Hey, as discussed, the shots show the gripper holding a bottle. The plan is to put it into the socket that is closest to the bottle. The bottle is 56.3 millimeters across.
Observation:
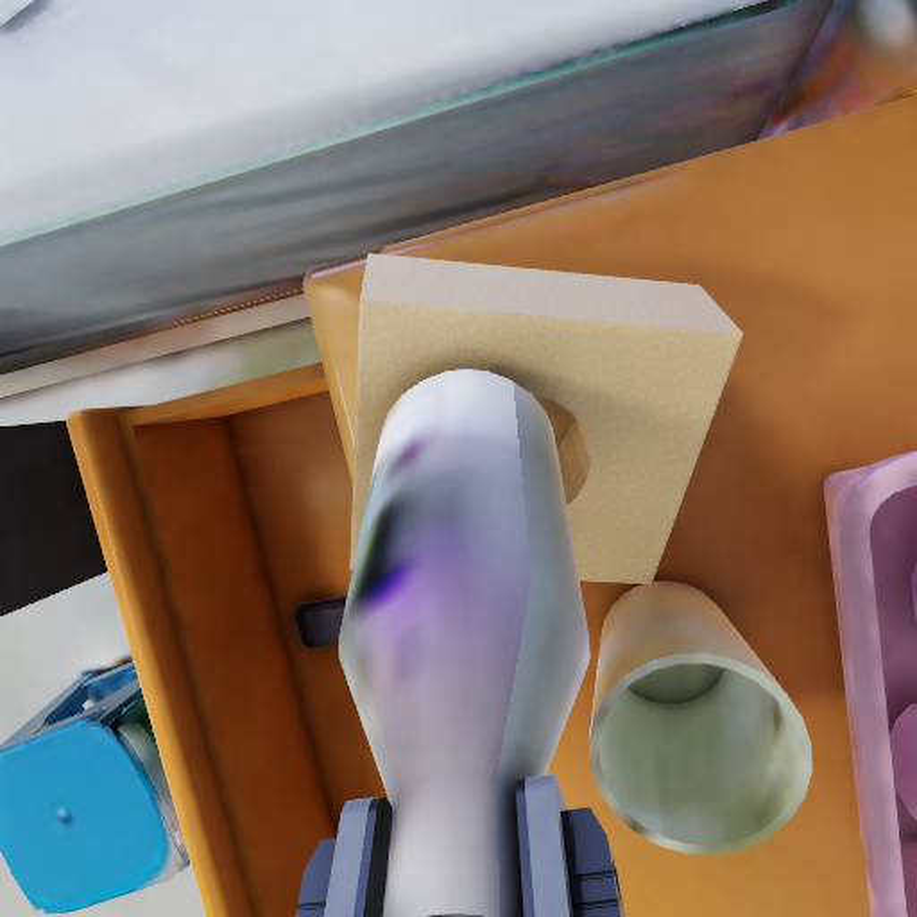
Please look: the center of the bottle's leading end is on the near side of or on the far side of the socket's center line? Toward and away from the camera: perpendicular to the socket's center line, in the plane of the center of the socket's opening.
near side

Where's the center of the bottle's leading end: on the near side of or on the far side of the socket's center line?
near side

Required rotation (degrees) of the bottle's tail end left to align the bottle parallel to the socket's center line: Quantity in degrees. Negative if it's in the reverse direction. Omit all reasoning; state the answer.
-4

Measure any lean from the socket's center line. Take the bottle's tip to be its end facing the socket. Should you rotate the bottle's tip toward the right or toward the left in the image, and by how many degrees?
Toward the left, 4°

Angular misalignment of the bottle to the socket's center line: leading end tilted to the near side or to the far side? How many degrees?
far side, 1°
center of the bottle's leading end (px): x=467, y=436
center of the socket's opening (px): x=506, y=466
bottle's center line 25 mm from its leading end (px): x=466, y=481
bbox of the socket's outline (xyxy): [420, 391, 591, 531]
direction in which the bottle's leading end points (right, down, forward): [0.02, -0.57, 0.82]
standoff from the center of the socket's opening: 5.2 mm
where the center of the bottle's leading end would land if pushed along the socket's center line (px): x=466, y=428
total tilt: 4°
